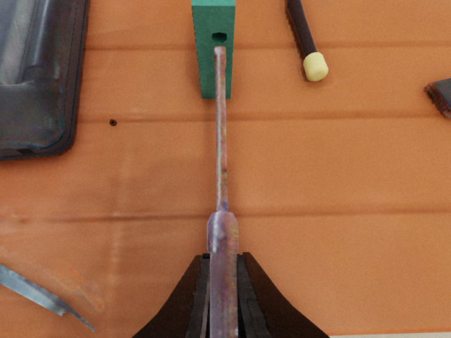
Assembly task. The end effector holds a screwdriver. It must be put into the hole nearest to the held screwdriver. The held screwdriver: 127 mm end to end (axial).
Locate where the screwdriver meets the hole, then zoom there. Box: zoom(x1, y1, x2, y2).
zoom(170, 20, 270, 120)
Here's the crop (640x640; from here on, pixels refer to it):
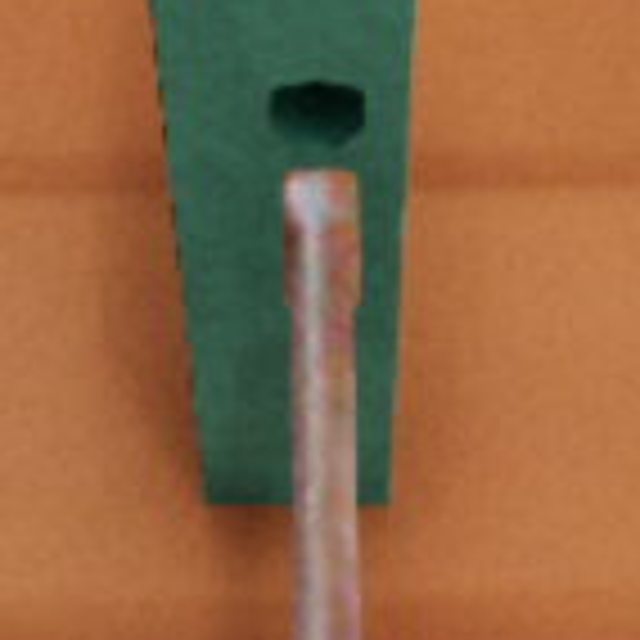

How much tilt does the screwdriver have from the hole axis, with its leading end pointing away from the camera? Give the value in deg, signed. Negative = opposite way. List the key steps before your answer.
Leading end at (319, 178)
30 mm back along its center line: (325, 570)
If it were straight, that would be at (320, 533)
The difference has a component of 42.0 px further from the camera
At about 9.51 px/mm, that's 42.0 / 9.51 = 4.4 mm
Its tail end leans asin(4.4 / 30) = 8° that way, so its leading end points nearer to the camera
Answer: -8

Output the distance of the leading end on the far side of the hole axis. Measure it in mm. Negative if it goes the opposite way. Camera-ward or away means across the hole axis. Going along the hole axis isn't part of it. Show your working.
Leading end at (319, 178), hole at (316, 117)
Gap along the axis ≈ 7.6 mm
Pushed straight in, it lands at (319, 99)
Its miss has a component of 18.3 px nearer to the camera
Scale that way ≈ 11.91 px/mm
Offset = 18.3 / 11.91 = 1.5 mm
Answer: -1.5
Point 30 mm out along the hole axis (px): (316, 451)
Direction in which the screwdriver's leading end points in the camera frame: [-0.02, -0.97, 0.24]
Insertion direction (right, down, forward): [-0.01, -0.92, 0.38]
